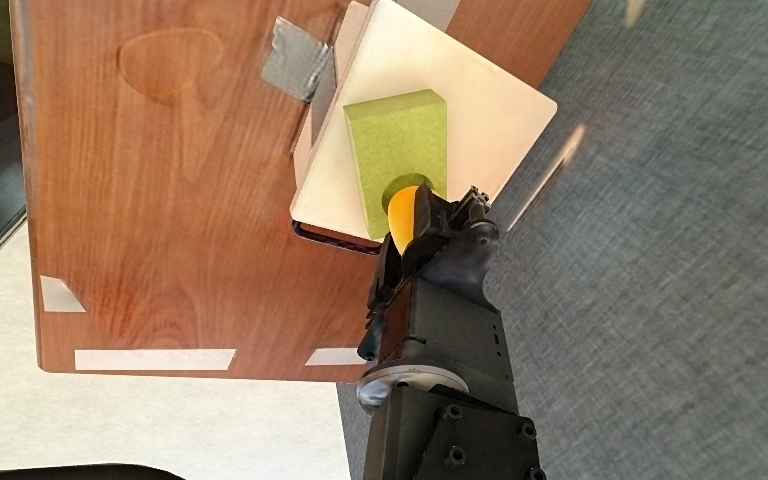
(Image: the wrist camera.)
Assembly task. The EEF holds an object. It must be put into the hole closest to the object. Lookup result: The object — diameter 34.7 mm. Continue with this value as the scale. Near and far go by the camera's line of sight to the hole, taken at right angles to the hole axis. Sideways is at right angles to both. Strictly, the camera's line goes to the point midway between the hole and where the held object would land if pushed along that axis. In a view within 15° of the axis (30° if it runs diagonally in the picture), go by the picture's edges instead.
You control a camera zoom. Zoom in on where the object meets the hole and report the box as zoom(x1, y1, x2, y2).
zoom(350, 150, 470, 270)
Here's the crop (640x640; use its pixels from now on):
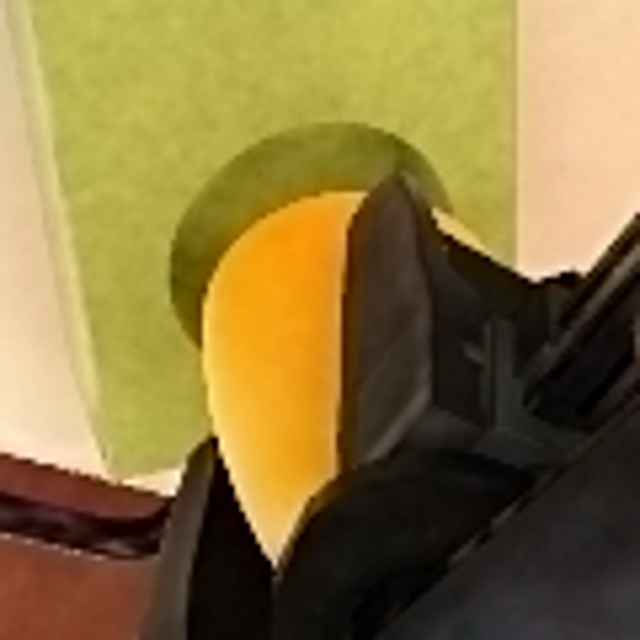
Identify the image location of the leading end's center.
(356, 322)
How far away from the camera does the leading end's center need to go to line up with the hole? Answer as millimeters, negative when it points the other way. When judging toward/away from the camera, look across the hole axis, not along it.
0.0
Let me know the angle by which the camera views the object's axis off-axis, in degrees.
33.7
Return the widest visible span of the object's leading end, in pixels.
307
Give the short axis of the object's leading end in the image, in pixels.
253
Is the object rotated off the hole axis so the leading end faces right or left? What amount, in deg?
16.7° right
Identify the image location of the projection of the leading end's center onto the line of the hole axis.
(351, 325)
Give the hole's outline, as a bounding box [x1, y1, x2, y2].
[168, 122, 453, 380]
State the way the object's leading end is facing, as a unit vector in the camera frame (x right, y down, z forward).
[0.08, -0.62, 0.78]
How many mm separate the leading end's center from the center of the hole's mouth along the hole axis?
15.2 mm
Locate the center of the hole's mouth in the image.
(312, 257)
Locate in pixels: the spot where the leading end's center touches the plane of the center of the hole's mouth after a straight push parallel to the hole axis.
(317, 254)
